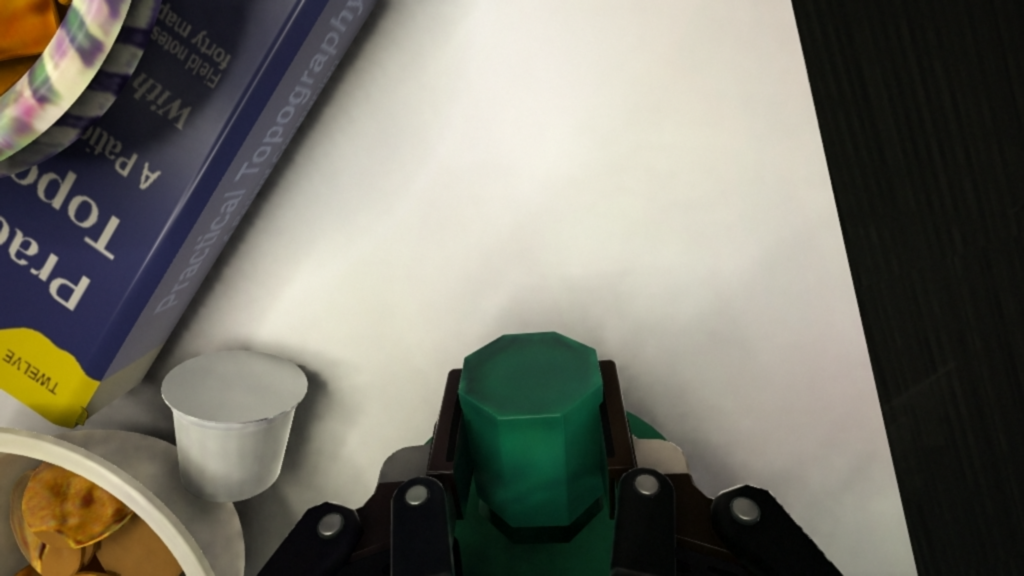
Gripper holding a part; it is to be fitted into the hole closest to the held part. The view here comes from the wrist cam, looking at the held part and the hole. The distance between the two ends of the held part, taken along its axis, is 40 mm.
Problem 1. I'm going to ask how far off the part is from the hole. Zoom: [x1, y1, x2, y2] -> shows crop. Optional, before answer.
[380, 276, 680, 576]
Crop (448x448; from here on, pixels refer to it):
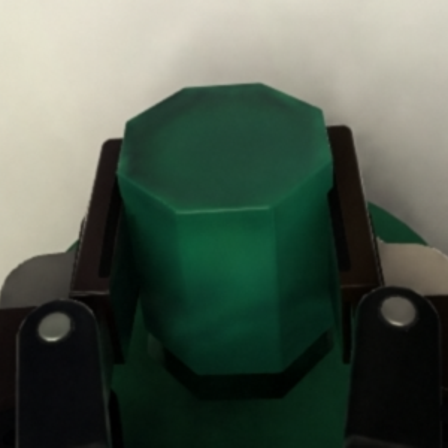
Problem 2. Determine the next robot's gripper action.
Move the part 3.0 mm away from the viewer. Then slide it straight in.
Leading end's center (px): (237, 296)
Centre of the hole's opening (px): (238, 319)
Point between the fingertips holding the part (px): (230, 164)
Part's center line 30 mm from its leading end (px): (225, 179)
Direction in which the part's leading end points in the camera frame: [0.10, 0.89, 0.45]
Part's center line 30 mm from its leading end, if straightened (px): (224, 180)
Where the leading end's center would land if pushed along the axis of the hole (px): (241, 330)
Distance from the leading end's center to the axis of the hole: 3.0 mm
